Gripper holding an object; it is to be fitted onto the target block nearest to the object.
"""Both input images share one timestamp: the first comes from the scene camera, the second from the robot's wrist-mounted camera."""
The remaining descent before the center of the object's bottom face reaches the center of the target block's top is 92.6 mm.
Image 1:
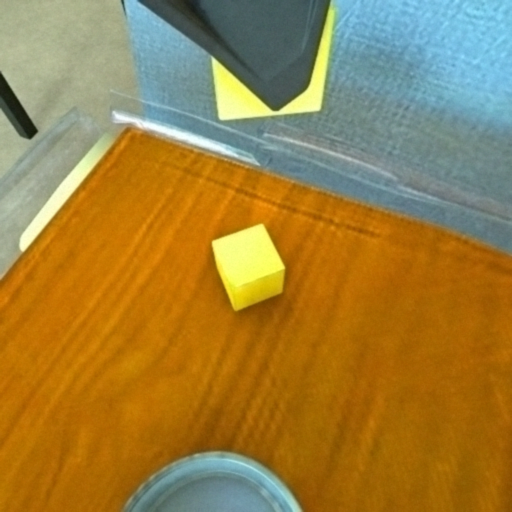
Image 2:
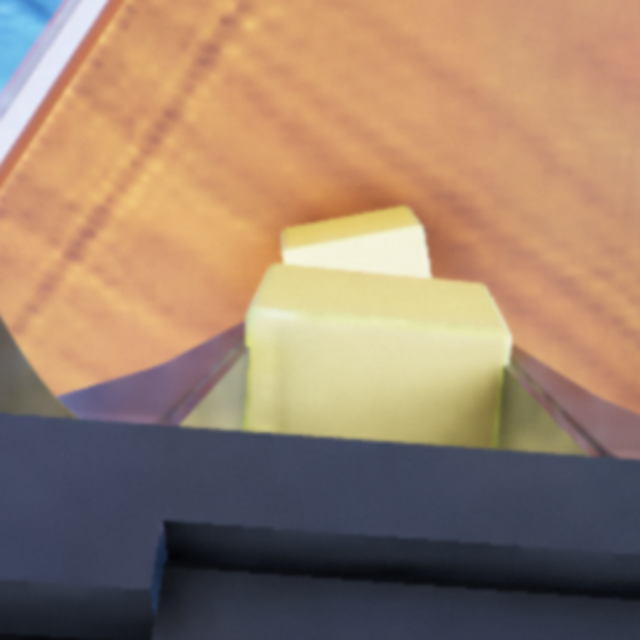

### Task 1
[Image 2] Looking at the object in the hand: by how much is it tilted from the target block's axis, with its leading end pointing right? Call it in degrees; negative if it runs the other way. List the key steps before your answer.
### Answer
Leading end at (368, 385)
20 mm back along its center line: (369, 429)
If it were straight, that would be at (381, 432)
The difference has a component of 12.5 px left
At about 8.49 px/mm, that's 12.5 / 8.49 = 1.5 mm
Its rear end leans asin(1.5 / 20) = 4° that way, so its leading end points right
=> 4

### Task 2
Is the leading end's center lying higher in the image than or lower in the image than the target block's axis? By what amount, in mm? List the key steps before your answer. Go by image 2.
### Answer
Leading end at (368, 385), target block at (364, 304)
Gap along the axis ≈ 92.6 mm
Pushed straight on, it lands at (334, 259)
Its miss has a component of 45.3 px up in the image
Scale that way ≈ 4.76 px/mm
Offset = 45.3 / 4.76 = 9.5 mm
=> higher, 9.5 mm

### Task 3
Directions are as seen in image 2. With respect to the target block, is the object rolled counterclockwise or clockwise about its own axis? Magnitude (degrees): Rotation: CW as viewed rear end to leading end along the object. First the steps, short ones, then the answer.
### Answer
Across its leading end, its midline runs from (261, 376) to (476, 393)
Matched to the target block, that would run from (262, 403) to (475, 366)
So it's rolled about 15° clockwise
=> clockwise, 15 degrees

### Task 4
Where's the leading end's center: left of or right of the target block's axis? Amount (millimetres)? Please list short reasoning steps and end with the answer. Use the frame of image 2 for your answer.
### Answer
Leading end at (368, 385), target block at (364, 304)
Gap along the axis ≈ 92.6 mm
Pushed straight on, it lands at (334, 259)
Its miss has a component of 29.4 px left
Scale that way ≈ 4.84 px/mm
Offset = 29.4 / 4.84 = 6.1 mm
=> left, 6.1 mm

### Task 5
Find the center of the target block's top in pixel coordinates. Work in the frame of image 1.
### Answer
(247, 254)

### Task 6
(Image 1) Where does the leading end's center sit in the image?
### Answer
(264, 87)

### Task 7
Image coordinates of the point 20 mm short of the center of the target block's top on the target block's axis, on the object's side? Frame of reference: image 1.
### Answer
(246, 232)

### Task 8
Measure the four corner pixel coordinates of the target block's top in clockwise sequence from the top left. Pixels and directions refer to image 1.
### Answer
(210, 240), (262, 222), (286, 268), (231, 289)

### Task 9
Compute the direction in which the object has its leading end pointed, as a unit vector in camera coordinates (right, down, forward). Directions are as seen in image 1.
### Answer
[0.01, 0.55, 0.83]

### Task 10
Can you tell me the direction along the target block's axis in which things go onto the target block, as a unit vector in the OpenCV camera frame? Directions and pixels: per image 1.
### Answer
[0.01, 0.49, 0.87]

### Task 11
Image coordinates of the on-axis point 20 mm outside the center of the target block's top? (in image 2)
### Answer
(371, 327)

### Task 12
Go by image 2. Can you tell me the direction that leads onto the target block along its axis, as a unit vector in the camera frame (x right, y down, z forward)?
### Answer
[-0.07, -0.25, 0.97]

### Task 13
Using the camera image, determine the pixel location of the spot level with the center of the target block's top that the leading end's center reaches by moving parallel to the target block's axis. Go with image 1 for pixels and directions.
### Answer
(263, 240)
